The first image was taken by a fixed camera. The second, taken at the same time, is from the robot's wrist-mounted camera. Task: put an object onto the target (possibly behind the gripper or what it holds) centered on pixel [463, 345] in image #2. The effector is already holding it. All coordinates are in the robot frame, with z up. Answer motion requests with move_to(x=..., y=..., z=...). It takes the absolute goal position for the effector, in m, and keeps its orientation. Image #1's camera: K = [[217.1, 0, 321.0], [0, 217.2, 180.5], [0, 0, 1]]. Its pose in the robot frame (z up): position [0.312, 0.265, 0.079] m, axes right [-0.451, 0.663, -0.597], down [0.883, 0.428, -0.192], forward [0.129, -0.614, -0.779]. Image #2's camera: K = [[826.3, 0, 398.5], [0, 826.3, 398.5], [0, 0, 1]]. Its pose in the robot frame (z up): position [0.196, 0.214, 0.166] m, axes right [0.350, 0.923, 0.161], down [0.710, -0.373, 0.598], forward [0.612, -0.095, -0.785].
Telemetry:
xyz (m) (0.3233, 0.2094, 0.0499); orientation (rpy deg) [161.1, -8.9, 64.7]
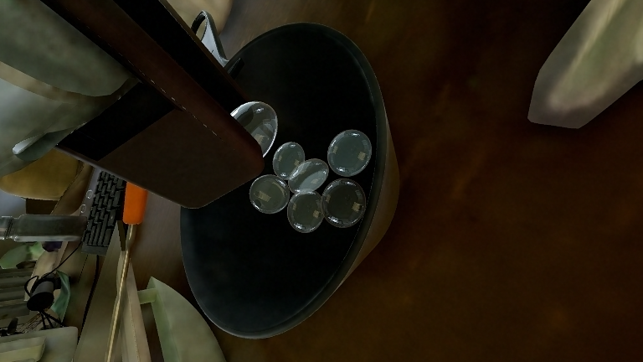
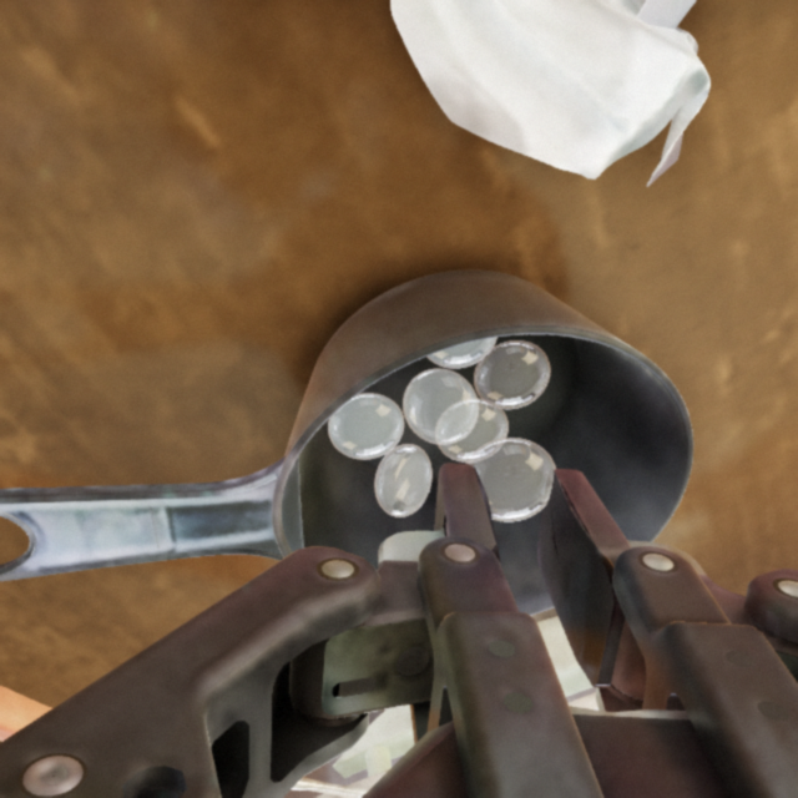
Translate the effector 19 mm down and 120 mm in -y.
move_to(x=0.3233, y=0.0894, z=0.0309)
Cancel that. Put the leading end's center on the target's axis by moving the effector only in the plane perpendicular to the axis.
move_to(x=0.3136, y=0.2108, z=0.0499)
